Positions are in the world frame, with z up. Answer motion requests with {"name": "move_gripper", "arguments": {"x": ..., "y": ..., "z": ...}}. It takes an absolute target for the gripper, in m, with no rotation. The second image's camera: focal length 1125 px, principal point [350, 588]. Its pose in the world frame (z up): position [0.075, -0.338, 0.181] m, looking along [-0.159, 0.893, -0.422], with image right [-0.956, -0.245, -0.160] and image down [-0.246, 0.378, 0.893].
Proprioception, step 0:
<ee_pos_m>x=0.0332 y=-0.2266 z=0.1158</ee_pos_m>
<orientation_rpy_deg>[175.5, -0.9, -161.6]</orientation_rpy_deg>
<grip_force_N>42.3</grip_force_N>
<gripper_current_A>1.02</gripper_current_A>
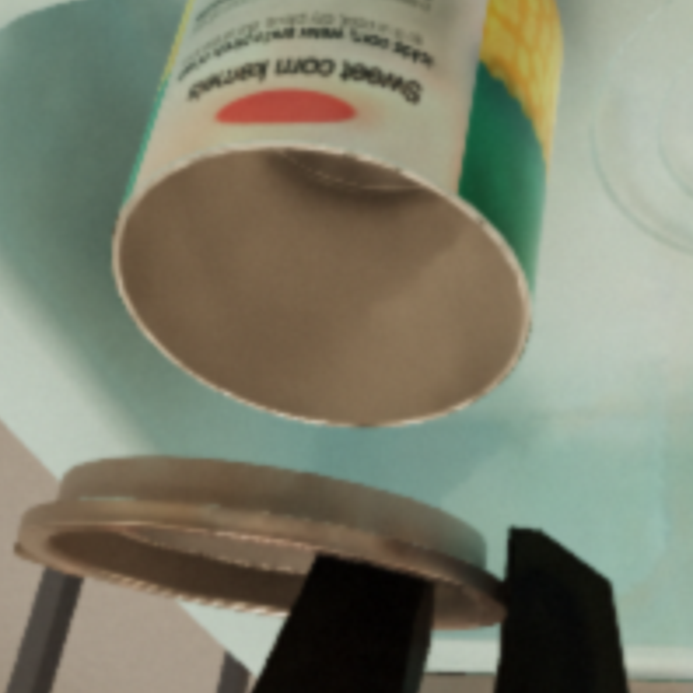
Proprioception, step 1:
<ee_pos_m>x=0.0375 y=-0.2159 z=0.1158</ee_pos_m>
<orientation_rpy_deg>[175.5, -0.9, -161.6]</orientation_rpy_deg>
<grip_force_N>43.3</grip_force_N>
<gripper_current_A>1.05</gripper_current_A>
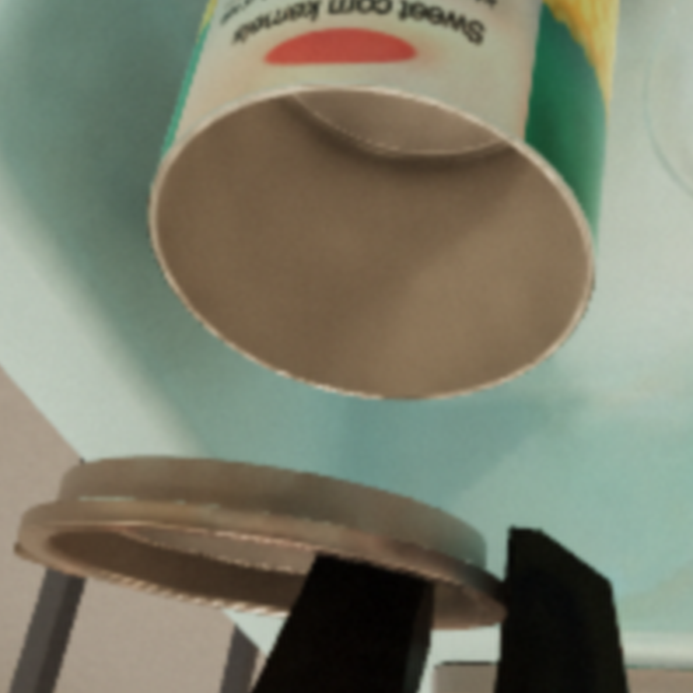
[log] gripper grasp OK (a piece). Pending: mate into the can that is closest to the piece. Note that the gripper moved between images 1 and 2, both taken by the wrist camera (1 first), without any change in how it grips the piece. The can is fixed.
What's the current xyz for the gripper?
x=0.0375 y=-0.2159 z=0.1158

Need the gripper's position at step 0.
x=0.0332 y=-0.2266 z=0.1158

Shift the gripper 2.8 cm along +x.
{"name": "move_gripper", "arguments": {"x": 0.0655, "y": -0.2159, "z": 0.1158}}
